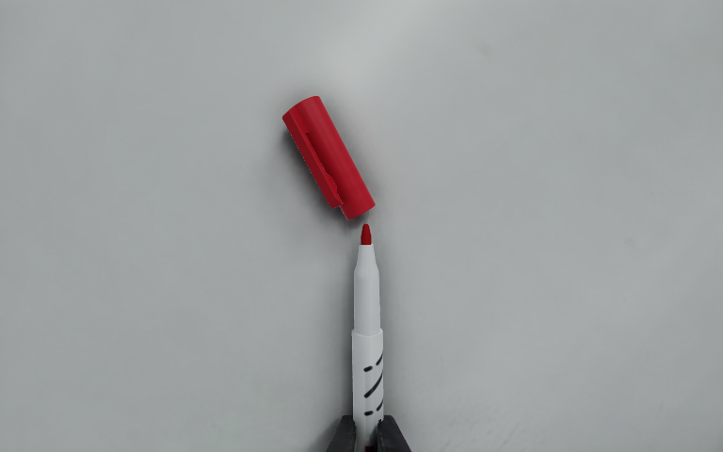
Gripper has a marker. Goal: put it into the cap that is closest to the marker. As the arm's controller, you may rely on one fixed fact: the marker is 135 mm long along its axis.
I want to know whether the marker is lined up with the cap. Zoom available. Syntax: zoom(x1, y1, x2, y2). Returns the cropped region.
zoom(310, 170, 450, 310)
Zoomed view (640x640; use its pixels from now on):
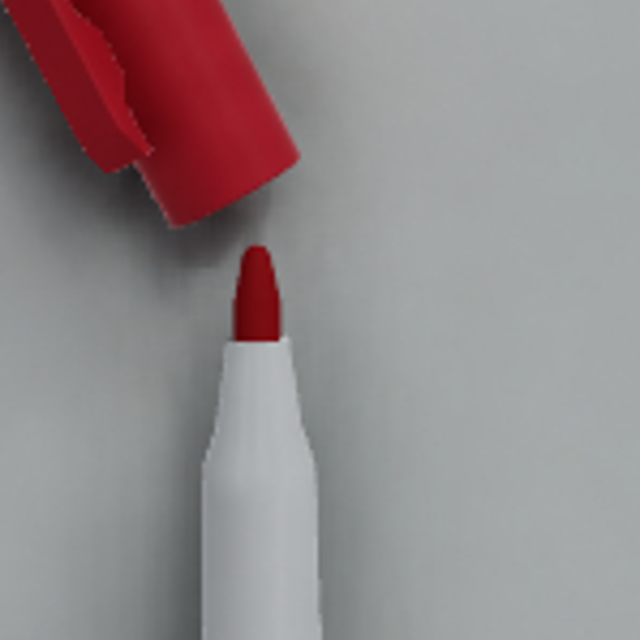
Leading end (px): (256,244)
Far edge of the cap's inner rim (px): (235,189)
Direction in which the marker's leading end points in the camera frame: [-0.01, -0.99, -0.10]
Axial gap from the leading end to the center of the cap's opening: 3 mm
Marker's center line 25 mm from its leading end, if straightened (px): (424,551)
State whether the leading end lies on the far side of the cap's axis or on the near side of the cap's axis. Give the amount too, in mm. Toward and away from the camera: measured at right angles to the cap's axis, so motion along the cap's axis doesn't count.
Hard to tell from this view: somewhere between 13 mm to the near side and 4 mm to the far side. A closer look or another angle would help.
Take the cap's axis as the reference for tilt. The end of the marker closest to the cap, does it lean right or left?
It leans right.
